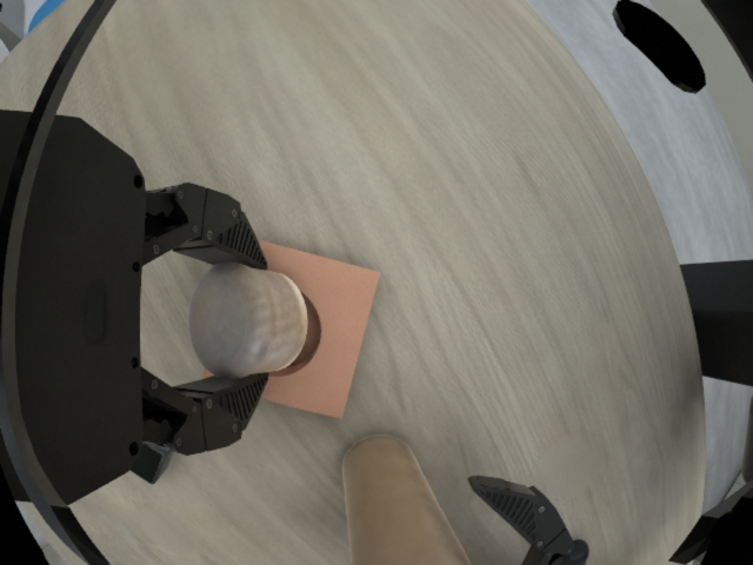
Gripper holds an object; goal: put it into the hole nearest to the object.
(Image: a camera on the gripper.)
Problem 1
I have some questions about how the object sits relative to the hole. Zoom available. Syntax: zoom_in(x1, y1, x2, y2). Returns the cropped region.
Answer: zoom_in(150, 170, 360, 380)
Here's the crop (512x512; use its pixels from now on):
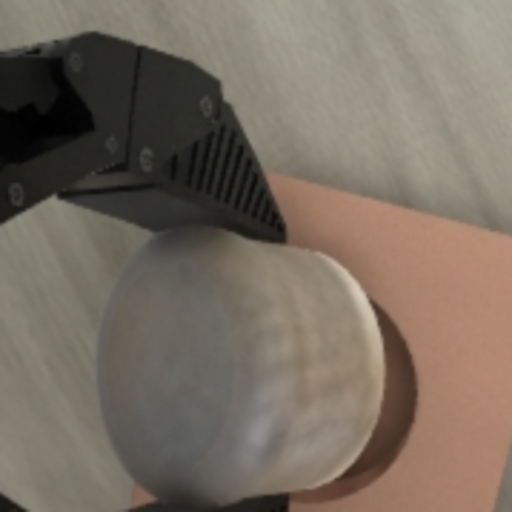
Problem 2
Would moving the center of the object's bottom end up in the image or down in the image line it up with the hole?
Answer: down
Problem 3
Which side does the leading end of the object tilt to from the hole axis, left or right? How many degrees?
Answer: 31° right
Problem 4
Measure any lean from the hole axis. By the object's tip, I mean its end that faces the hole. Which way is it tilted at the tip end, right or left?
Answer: right
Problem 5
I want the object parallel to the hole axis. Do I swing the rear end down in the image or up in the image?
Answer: down
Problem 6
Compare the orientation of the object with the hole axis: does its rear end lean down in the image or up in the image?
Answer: up
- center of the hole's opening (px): (302, 390)
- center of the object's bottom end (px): (290, 369)
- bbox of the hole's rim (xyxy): [192, 274, 417, 502]
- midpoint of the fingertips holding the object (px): (247, 368)
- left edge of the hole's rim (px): (192, 388)
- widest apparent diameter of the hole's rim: 232 px
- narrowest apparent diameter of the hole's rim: 220 px
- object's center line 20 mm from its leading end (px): (237, 368)
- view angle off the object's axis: 42°
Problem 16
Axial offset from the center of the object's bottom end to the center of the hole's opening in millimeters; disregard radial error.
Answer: Can't tell exactly when looking along the axis: about 0 to 21 mm. A side view would settle it.
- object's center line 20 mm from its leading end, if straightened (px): (274, 377)
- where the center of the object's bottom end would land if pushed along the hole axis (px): (301, 363)
